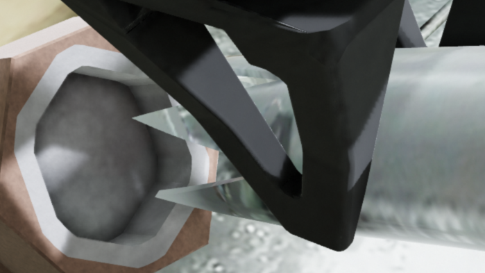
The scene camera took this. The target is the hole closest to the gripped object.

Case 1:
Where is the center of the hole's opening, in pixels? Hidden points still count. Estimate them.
x=115, y=154
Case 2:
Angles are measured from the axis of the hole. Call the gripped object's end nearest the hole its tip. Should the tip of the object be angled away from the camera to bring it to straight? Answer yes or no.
yes
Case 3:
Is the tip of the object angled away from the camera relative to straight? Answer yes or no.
no
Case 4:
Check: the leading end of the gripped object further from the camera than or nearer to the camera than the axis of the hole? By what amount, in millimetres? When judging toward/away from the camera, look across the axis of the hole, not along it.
18.4 mm further
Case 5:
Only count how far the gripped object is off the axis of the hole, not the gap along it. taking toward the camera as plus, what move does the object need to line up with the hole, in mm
+18.4 mm
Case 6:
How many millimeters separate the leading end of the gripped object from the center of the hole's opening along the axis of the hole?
6.3 mm
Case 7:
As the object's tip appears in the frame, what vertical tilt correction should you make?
Tip tilted down
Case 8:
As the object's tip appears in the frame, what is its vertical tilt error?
Tip tilted up
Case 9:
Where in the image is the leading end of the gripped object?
x=196, y=133
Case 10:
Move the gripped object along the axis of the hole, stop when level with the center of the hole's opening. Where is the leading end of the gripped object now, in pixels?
x=180, y=133
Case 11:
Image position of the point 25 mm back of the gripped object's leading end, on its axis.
x=269, y=136
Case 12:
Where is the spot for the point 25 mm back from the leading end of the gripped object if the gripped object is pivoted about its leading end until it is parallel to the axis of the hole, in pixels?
x=264, y=131
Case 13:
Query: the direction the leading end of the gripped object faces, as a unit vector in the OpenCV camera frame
[-0.55, 0.00, 0.84]
